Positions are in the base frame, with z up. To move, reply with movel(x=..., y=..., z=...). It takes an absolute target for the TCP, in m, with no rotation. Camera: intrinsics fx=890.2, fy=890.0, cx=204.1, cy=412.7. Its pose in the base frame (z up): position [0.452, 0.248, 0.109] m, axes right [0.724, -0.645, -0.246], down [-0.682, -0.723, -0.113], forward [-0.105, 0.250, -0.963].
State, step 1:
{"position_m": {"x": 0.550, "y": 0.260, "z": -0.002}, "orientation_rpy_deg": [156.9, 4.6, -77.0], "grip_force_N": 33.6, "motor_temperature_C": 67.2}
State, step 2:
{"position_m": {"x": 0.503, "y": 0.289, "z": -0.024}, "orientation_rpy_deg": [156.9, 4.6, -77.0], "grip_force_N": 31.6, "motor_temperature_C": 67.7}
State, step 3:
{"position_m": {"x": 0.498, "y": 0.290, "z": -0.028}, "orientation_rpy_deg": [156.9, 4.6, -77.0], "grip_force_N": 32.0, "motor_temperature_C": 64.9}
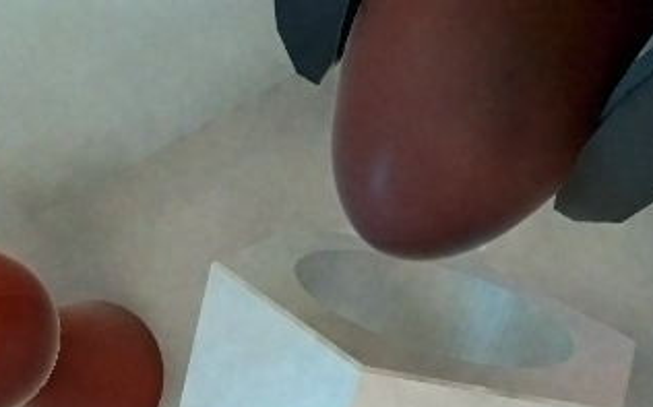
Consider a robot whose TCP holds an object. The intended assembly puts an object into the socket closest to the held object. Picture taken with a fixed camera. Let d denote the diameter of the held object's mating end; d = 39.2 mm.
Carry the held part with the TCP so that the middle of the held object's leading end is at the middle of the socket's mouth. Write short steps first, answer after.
Now at {"x": 0.498, "y": 0.290, "z": -0.028}
Move by {"x": 0.002, "y": -0.009, "z": -0.010}
x: 0.498 + 0.002 = 0.500
y: 0.290 - 0.009 = 0.281
z: -0.028 - 0.010 = -0.038
=> movel(x=0.500, y=0.281, z=-0.038)
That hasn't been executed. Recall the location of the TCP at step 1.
{"x": 0.550, "y": 0.260, "z": -0.002}
